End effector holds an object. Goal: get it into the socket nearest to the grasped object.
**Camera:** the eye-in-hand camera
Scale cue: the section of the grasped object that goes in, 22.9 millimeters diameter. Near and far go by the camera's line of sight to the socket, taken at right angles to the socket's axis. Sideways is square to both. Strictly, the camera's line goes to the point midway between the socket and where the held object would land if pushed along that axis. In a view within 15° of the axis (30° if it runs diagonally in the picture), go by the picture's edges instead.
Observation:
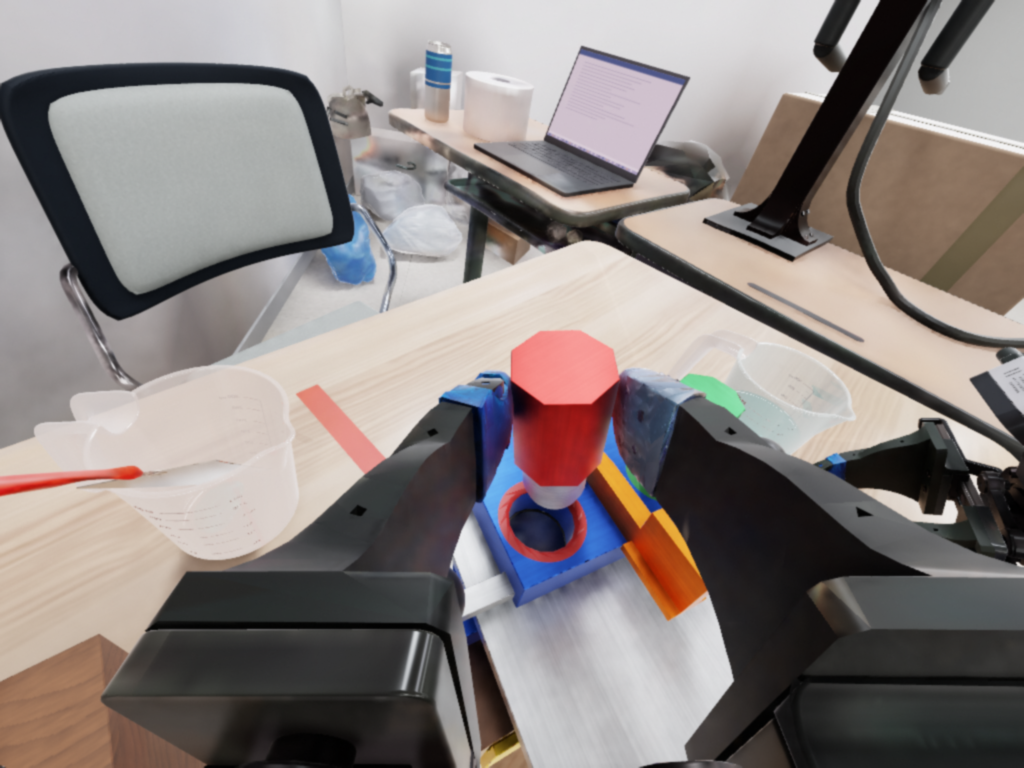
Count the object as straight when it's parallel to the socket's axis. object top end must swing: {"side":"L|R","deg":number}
{"side":"R","deg":8}
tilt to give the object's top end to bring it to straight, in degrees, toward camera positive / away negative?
-8°
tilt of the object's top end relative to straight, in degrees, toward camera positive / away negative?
+8°
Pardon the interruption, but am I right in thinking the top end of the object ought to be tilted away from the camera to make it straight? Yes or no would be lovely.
Yes
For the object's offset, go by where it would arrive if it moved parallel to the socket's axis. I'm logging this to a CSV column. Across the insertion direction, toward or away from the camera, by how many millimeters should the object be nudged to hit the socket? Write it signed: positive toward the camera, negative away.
11.4
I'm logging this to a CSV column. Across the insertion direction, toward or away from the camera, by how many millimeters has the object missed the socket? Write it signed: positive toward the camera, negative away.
-11.4
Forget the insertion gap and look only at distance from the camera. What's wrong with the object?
Too far from the camera.
